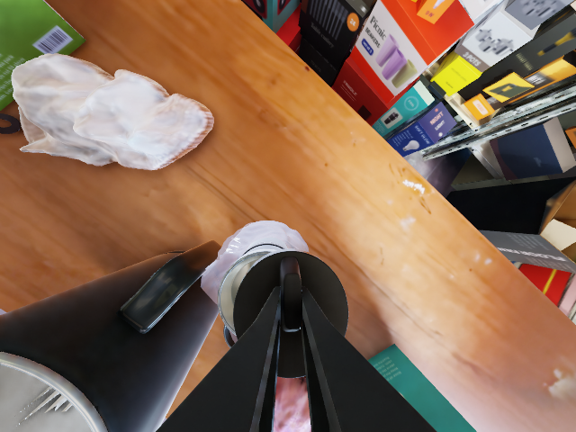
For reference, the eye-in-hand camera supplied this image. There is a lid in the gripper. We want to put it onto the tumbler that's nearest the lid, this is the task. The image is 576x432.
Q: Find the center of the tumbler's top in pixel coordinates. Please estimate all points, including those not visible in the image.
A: (265, 298)
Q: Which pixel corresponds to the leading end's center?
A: (289, 302)
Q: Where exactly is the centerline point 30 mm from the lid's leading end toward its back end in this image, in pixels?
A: (293, 317)
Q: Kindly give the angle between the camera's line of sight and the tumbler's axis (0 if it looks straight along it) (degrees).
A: 26°
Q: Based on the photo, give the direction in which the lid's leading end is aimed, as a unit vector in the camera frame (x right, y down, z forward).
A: [-0.06, 0.23, 0.97]
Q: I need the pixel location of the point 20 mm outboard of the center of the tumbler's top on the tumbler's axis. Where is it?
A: (264, 313)
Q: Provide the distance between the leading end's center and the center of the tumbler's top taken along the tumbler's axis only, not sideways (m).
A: 0.0091 m
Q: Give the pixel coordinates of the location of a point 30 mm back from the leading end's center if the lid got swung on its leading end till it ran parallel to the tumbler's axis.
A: (296, 331)
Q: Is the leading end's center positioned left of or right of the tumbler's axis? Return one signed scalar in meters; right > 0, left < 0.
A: +0.0175
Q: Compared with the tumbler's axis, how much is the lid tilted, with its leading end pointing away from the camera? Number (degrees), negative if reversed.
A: +14
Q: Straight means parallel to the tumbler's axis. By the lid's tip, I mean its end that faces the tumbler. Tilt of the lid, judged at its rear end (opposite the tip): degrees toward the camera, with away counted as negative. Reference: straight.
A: 14°
